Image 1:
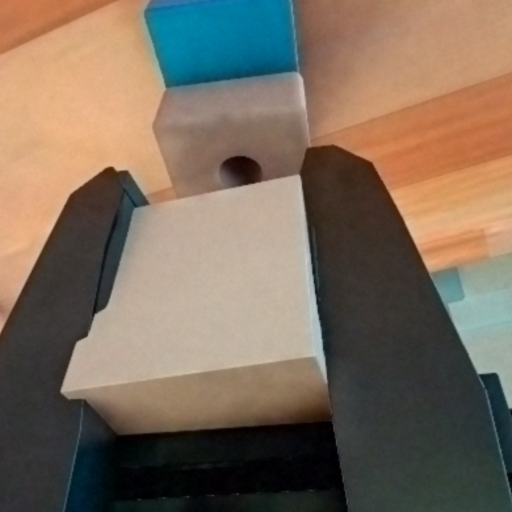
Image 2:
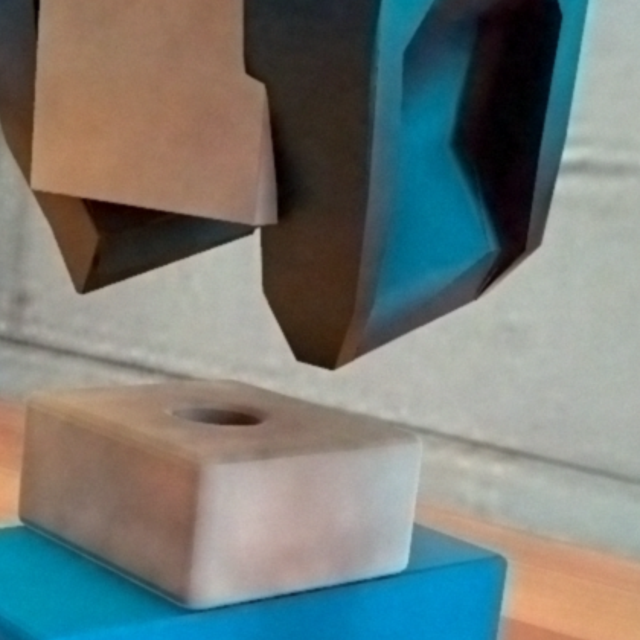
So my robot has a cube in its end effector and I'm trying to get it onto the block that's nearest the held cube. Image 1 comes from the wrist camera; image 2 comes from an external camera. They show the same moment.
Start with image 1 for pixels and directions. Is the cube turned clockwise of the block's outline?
No.
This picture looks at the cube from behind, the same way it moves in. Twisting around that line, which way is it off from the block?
Counterclockwise.
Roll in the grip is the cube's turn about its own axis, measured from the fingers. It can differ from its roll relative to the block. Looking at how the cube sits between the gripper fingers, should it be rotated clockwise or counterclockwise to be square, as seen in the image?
Clockwise
